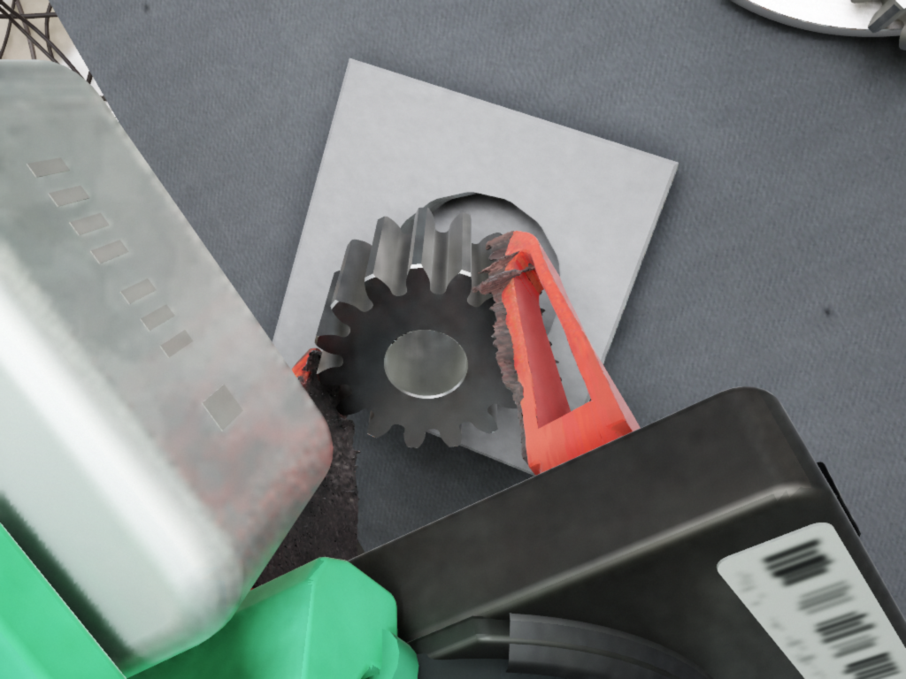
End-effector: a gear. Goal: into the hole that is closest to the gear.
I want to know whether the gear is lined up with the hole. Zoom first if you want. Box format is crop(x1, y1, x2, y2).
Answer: crop(300, 100, 630, 430)
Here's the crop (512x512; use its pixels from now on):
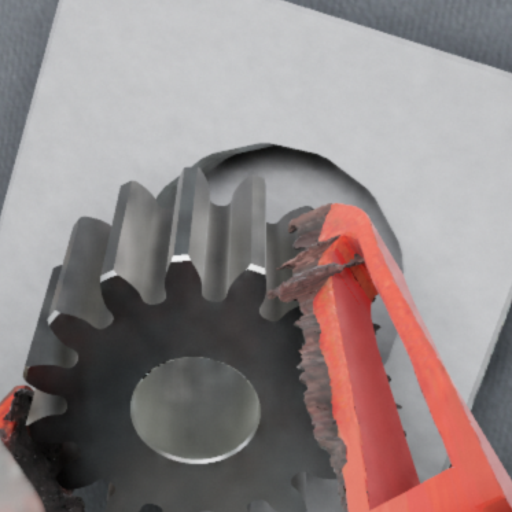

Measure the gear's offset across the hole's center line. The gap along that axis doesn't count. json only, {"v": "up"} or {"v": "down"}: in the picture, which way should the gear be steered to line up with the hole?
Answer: {"v": "down"}

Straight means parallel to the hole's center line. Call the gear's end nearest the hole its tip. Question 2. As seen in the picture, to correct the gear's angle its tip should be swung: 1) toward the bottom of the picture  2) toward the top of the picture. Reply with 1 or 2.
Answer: 1

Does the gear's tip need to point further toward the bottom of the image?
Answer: Yes

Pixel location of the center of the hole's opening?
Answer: [263, 288]

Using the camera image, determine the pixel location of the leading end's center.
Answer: [203, 306]

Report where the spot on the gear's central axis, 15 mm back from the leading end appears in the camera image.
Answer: [199, 365]

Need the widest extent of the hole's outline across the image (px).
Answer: 285

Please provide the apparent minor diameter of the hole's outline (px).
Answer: 273

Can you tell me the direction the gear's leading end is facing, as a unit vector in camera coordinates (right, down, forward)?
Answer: [0.02, -0.55, 0.84]

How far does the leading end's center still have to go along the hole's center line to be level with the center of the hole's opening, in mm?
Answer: Can't tell exactly when looking along the axis: probably 16 to 38 mm. A look from the side would settle it.

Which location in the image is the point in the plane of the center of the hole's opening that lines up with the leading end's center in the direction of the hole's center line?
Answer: [263, 283]
